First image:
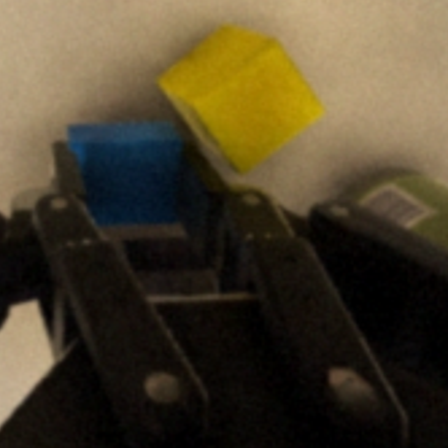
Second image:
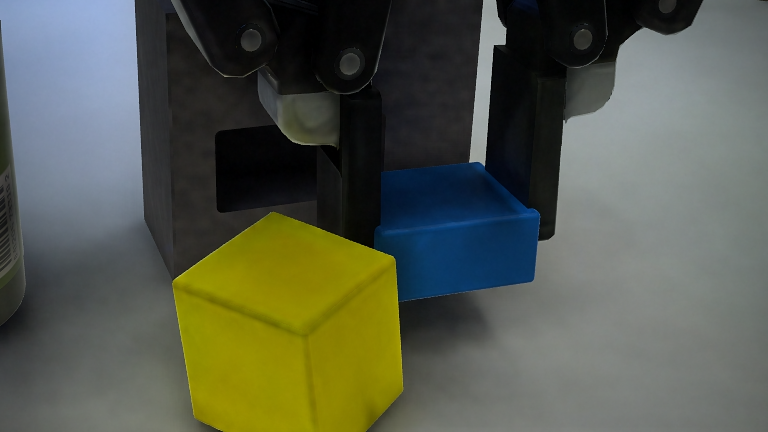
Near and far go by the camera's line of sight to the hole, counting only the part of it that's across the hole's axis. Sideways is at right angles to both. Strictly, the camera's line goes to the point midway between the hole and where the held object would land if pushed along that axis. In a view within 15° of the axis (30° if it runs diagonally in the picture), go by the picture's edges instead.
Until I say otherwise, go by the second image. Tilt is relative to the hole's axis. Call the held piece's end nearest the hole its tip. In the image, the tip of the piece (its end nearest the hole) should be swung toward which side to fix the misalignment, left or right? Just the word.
right
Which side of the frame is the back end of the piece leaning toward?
Right
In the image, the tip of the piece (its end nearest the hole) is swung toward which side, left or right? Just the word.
left
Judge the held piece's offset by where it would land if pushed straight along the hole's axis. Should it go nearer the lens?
Yes
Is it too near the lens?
No
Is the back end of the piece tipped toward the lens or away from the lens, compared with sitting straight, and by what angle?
Toward the lens, 3°
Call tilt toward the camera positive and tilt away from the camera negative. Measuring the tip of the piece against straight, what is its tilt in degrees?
-3°
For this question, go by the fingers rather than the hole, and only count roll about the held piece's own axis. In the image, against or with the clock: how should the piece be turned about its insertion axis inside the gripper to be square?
against the clock
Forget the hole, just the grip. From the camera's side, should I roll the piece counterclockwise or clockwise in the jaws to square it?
counterclockwise
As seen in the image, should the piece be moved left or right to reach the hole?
Left
